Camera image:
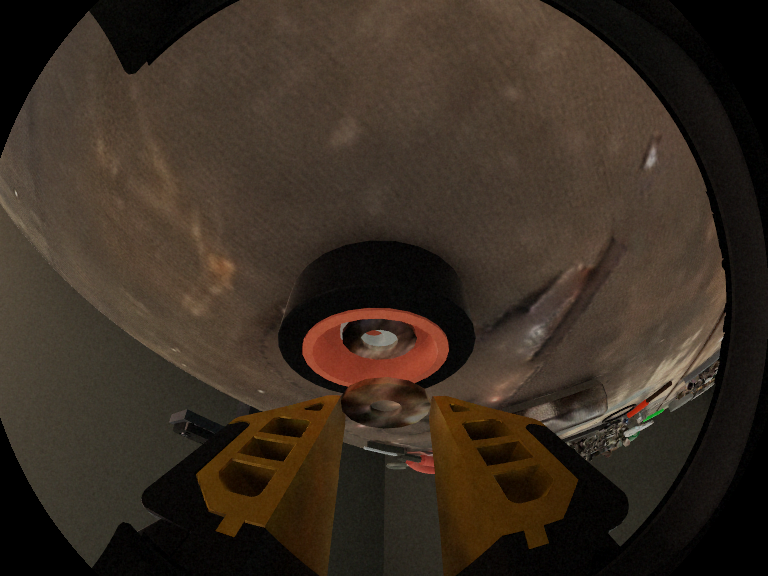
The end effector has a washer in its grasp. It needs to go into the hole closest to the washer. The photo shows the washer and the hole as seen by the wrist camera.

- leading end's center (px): (385, 403)
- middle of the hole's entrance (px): (374, 358)
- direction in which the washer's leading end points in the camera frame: [0.01, -0.56, 0.83]
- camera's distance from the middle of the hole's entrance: 9.8 cm
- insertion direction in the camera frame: [0.01, -0.70, 0.71]
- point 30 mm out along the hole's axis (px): (371, 443)
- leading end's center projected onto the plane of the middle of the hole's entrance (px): (385, 367)
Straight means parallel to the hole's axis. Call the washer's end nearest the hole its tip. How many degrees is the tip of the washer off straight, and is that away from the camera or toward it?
11°, away from the camera
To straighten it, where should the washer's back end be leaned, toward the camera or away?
It should be leaned away from the camera.
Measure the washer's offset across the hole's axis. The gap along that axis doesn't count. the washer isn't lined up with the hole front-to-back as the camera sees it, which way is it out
back, away from the camera
